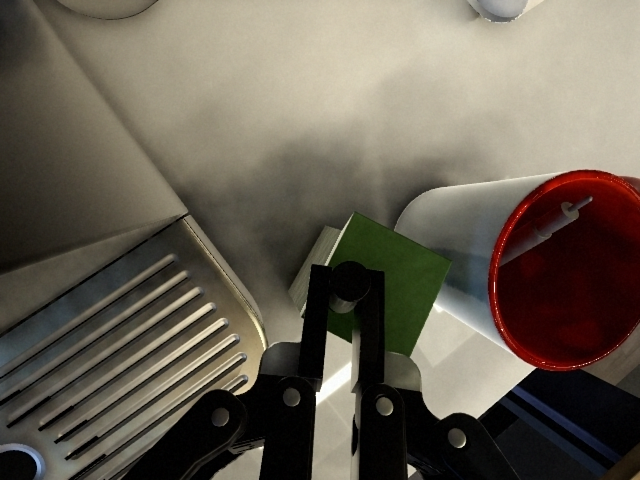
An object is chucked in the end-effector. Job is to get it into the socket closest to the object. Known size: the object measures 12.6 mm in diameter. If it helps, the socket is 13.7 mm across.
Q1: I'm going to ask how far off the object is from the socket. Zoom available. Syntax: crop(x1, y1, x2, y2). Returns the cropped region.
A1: crop(300, 240, 400, 340)
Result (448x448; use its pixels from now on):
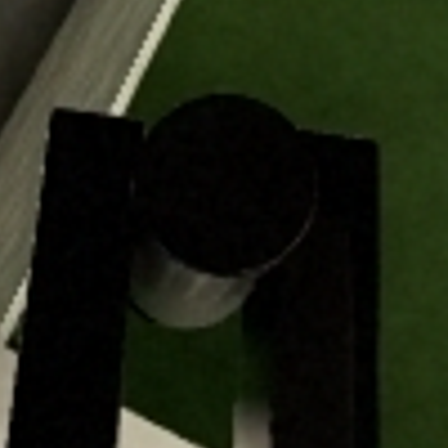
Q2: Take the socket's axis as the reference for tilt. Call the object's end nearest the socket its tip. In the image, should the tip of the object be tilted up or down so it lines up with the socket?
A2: up
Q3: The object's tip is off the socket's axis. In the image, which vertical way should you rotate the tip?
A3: Up
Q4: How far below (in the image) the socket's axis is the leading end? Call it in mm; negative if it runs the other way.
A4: 0.3
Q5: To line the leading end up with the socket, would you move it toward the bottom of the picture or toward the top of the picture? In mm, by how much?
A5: up, 0.3 mm
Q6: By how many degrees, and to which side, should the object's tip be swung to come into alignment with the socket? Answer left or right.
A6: 2.9 degrees, left
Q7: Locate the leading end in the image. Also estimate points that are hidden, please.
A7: (186, 258)
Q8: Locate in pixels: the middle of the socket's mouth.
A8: (183, 255)
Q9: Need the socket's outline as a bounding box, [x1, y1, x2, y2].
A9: [110, 181, 256, 330]
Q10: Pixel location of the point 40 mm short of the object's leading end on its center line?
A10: (223, 187)
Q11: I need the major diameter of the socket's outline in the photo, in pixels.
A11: 149 px
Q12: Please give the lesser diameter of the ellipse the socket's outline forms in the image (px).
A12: 145 px
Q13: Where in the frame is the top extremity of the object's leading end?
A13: (185, 190)
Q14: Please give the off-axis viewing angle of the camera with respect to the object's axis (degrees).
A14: 7.9°
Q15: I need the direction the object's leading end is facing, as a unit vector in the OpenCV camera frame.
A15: [-0.01, 0.27, 0.96]
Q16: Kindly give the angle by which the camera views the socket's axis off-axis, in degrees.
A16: 6.6°
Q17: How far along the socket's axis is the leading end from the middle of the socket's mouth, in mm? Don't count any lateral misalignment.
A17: Hard to tell from nearly end-on: probably 0 to 8 mm. A look from the side would help.
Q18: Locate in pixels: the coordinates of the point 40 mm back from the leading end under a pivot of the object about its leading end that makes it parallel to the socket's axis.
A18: (254, 257)
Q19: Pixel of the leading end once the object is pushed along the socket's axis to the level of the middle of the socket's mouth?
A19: (184, 259)
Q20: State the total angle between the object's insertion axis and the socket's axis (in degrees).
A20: 7.4°
